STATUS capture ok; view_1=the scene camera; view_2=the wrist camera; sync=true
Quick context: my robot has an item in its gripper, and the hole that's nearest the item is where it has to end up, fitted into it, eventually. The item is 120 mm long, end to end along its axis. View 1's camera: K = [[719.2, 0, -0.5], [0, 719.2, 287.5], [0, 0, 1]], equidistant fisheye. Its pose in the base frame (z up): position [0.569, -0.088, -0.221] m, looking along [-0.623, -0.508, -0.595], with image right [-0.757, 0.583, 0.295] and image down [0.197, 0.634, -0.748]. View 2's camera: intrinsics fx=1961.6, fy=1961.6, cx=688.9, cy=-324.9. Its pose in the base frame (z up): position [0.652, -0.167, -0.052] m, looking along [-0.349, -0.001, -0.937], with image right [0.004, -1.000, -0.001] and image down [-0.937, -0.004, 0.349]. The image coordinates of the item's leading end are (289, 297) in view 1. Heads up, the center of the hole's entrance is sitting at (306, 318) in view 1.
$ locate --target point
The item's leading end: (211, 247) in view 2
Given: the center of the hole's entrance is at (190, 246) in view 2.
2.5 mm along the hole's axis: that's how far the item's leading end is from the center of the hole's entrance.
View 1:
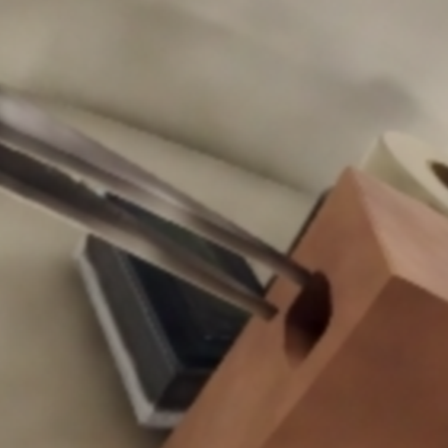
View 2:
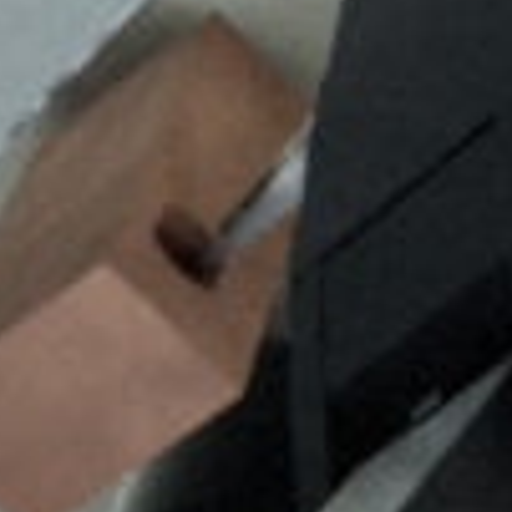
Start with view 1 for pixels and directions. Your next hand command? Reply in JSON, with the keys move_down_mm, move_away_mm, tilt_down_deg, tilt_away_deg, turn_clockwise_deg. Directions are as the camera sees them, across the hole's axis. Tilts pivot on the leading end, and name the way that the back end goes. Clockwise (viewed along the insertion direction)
{"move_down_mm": 1.4, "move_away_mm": -1.0, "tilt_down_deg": 5, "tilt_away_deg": 14, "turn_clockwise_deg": 0}
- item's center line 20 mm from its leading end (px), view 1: (145, 215)
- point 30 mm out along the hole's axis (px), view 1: (57, 213)
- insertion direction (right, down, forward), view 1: [0.93, 0.37, -0.01]
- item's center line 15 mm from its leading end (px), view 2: (279, 188)
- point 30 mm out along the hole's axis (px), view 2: (368, 119)
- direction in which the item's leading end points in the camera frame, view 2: [-0.66, 0.61, 0.44]
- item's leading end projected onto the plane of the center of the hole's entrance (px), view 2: (197, 258)
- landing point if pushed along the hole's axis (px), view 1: (308, 305)
